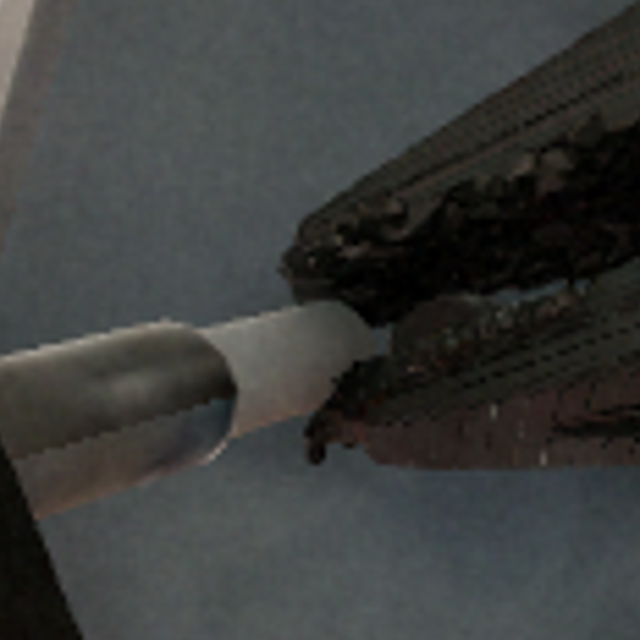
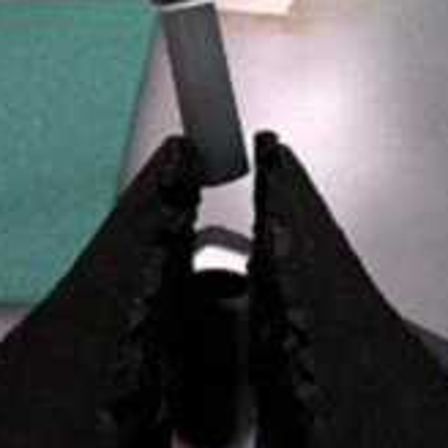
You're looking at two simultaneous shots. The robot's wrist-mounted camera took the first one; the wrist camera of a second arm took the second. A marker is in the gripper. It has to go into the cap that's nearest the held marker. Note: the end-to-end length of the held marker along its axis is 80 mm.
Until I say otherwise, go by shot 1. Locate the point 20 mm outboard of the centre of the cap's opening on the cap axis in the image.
[311, 320]
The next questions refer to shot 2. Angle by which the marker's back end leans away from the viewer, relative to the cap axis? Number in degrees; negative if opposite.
1
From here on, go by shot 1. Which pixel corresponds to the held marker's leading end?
[328, 350]
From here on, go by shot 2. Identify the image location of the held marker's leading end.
[222, 177]
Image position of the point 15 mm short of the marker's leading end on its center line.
[199, 66]
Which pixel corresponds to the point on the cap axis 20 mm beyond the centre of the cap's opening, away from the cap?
[223, 119]
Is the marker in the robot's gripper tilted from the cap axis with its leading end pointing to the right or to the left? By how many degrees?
15° right
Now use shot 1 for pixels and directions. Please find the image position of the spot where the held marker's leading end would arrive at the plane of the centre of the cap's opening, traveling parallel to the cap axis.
[402, 367]
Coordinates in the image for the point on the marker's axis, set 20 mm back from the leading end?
[204, 386]
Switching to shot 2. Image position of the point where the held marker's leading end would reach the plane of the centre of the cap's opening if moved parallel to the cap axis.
[218, 272]
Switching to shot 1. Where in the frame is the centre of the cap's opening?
[440, 352]
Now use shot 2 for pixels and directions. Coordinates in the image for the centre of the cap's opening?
[216, 283]
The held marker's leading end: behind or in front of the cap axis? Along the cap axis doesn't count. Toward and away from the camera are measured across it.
behind
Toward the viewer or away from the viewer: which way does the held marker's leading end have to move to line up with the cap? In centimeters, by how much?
0.36 cm toward
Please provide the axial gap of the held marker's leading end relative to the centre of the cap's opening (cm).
1.18
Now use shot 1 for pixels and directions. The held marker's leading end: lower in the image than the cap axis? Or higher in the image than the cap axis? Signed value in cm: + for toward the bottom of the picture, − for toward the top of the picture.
0.20
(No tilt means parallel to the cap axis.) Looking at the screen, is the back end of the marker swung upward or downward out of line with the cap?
downward
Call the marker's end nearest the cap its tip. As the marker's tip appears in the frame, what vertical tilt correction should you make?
Tip tilted down
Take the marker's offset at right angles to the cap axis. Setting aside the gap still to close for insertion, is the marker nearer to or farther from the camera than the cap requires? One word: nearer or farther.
farther
